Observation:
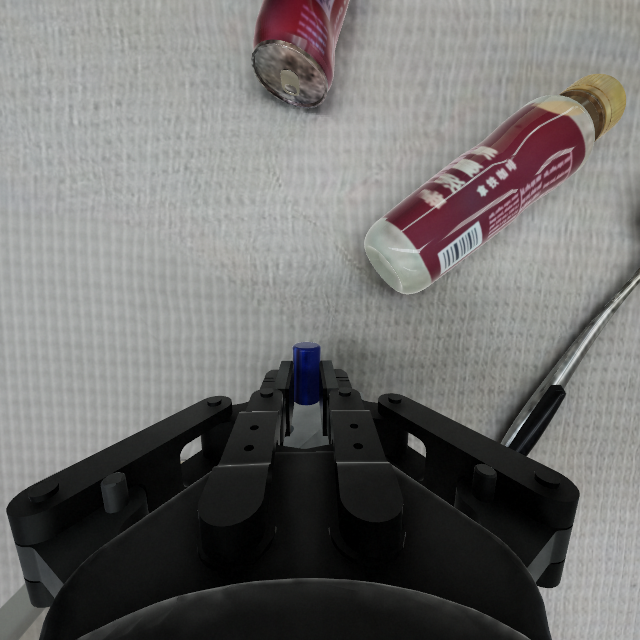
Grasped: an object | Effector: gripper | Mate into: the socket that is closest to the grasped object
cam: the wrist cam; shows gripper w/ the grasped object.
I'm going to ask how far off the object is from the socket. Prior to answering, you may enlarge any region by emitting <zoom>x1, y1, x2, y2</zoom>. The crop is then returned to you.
<zoom>210, 300, 420, 510</zoom>
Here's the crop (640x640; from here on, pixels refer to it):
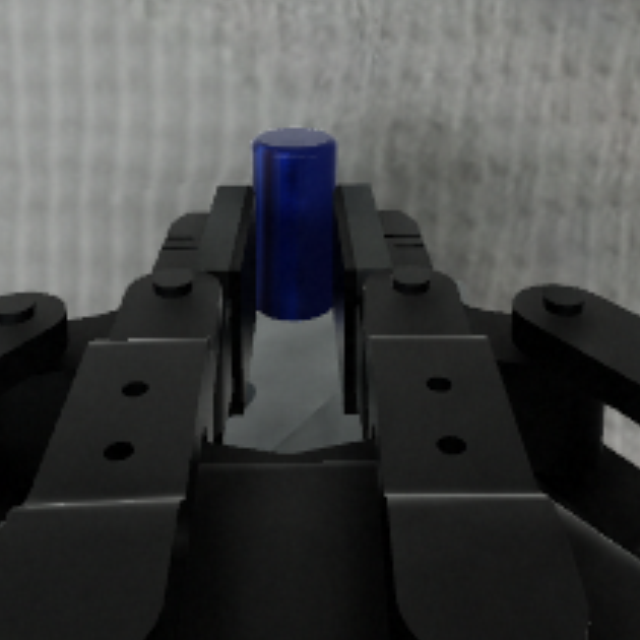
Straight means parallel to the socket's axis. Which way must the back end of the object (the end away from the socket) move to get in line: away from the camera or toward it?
Away from the camera
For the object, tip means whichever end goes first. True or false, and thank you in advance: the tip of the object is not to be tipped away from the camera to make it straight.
True
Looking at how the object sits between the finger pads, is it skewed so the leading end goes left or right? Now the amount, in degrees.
Left, 0.4°
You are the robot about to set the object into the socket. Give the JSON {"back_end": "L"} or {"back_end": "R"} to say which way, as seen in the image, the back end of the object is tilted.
{"back_end": "R"}
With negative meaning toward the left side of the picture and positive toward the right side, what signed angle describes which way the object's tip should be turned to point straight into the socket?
+10.1°
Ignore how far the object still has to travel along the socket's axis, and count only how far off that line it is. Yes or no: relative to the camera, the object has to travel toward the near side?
No
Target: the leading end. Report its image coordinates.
(294, 302)
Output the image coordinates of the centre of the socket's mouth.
(204, 403)
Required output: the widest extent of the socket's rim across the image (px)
107 px
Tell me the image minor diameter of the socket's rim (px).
44 px
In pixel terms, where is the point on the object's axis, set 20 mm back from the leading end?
(294, 194)
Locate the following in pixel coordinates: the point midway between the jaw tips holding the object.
(295, 253)
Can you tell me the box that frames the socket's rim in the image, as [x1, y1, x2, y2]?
[153, 378, 256, 430]
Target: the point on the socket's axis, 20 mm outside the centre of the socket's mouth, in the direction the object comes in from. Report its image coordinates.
(182, 300)
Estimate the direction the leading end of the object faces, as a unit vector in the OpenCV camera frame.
[-0.01, 0.98, 0.19]
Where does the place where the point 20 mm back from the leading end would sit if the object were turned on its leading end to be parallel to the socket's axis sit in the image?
(272, 193)
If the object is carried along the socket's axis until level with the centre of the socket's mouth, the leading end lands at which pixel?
(313, 399)
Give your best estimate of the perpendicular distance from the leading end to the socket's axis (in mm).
21.8 mm
